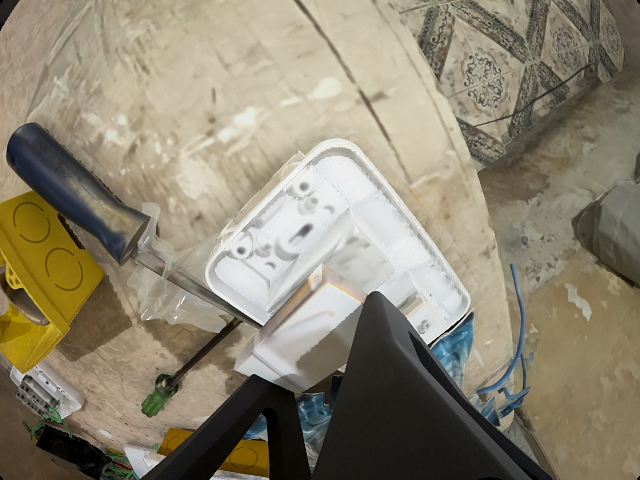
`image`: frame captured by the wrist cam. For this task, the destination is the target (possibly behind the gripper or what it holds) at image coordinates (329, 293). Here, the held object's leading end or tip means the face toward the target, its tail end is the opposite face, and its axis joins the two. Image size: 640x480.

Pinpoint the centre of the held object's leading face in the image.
(309, 336)
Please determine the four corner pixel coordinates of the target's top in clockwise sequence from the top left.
(263, 312), (358, 231), (397, 271), (307, 341)
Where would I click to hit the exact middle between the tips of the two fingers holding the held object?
(323, 345)
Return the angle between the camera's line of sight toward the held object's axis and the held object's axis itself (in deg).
46 deg
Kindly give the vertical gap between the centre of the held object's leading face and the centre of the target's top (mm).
18 mm
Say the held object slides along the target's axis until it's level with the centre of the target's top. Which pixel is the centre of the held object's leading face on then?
(305, 300)
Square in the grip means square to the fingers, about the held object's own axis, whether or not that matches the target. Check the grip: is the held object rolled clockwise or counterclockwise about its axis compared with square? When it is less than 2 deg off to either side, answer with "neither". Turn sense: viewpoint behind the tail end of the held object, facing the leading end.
Counterclockwise
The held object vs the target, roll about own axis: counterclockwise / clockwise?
Counterclockwise
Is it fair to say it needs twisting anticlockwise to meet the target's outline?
No
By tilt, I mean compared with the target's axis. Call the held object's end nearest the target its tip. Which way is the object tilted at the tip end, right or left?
Right
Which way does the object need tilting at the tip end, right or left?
Left
